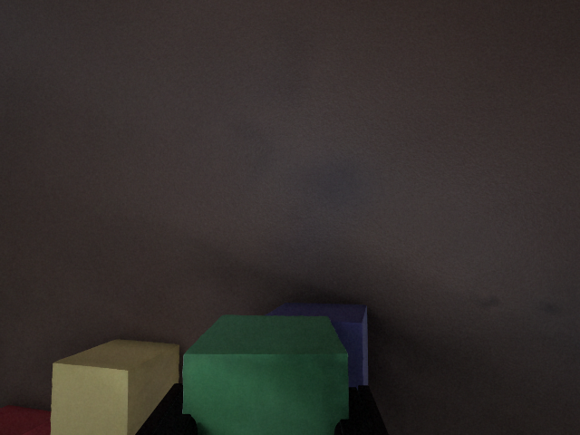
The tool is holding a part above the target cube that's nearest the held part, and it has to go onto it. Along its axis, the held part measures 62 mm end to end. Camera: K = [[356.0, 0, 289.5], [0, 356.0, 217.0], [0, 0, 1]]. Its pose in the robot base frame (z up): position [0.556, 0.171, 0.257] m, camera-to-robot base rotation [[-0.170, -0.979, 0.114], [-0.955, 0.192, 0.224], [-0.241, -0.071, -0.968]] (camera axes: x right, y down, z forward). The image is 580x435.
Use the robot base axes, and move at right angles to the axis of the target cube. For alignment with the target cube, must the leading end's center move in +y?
no

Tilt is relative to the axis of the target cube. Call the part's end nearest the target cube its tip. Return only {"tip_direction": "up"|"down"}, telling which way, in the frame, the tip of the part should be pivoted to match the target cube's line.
{"tip_direction": "down"}

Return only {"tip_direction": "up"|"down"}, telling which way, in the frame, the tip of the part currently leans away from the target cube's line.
{"tip_direction": "up"}

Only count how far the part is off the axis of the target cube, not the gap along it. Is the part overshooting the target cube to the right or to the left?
left

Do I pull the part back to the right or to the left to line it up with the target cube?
right

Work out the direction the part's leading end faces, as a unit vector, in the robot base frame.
[0.08, 0.22, -0.97]

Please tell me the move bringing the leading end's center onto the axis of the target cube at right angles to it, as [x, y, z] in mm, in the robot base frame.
[-8.2, -14.5, 0.0]

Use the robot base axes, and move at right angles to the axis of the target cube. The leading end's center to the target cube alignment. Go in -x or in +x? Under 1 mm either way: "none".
-x

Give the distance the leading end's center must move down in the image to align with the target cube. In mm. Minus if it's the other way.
5

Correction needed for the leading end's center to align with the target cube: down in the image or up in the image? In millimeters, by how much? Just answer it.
down, 5 mm

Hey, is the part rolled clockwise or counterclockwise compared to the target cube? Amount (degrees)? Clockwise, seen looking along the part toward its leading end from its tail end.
0 degrees

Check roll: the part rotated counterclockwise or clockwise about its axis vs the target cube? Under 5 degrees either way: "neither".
neither
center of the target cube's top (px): [309, 374]
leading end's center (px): [275, 370]
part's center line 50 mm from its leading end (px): [268, 421]
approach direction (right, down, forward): [0.24, 0.07, 0.97]
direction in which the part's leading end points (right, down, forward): [0.01, 0.04, 1.00]
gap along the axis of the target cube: 14 mm
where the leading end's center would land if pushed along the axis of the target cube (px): [281, 362]
